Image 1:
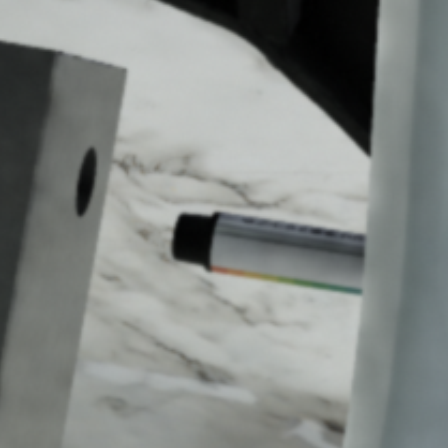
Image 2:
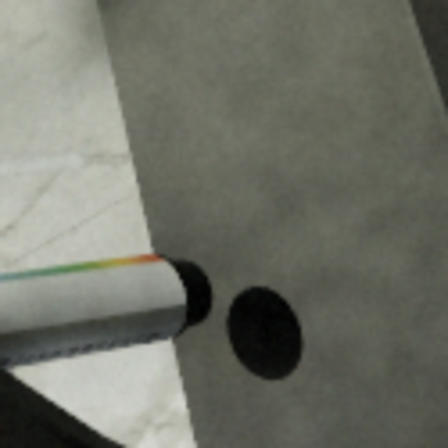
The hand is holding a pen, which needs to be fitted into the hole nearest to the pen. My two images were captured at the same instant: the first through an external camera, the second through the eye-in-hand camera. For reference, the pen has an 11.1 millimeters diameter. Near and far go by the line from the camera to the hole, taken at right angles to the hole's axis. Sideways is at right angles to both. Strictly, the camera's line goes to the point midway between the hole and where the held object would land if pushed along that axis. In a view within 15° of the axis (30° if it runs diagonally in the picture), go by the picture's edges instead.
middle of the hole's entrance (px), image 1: (86, 182)
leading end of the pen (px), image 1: (177, 236)
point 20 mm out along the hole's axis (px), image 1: (192, 201)
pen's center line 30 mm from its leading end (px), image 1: (339, 261)
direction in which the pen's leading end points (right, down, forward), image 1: [-0.96, -0.15, 0.25]
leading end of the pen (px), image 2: (188, 291)
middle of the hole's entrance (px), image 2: (263, 333)
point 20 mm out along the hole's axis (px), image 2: (177, 346)
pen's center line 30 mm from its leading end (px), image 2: (37, 314)
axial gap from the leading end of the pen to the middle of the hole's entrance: 19.2 mm
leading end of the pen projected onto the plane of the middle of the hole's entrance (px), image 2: (270, 282)
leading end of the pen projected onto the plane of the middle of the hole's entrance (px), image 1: (75, 217)
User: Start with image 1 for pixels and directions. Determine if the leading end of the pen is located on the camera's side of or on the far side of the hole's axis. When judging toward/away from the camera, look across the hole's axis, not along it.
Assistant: camera's side
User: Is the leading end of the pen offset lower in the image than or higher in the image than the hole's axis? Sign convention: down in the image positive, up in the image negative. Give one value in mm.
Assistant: 6.8
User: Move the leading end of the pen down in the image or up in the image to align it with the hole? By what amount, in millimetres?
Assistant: up, 6.8 mm
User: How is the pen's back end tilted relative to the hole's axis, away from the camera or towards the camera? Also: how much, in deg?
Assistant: 0 degrees
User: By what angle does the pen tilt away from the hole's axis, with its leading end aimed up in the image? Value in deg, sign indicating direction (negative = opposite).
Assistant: -1
